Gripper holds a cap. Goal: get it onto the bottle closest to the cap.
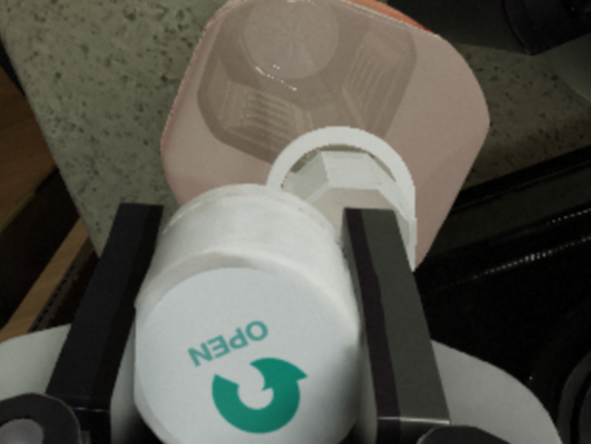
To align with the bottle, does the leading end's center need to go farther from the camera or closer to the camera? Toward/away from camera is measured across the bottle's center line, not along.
farther
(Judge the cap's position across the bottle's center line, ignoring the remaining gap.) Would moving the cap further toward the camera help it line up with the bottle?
No
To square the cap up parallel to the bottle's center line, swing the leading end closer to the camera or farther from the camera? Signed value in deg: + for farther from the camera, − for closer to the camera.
-1
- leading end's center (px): (250, 280)
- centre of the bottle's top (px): (352, 241)
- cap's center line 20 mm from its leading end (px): (247, 359)
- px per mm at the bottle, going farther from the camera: 5.1
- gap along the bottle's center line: 22.4 mm
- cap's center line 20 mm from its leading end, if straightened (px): (245, 362)
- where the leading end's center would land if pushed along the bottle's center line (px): (254, 219)
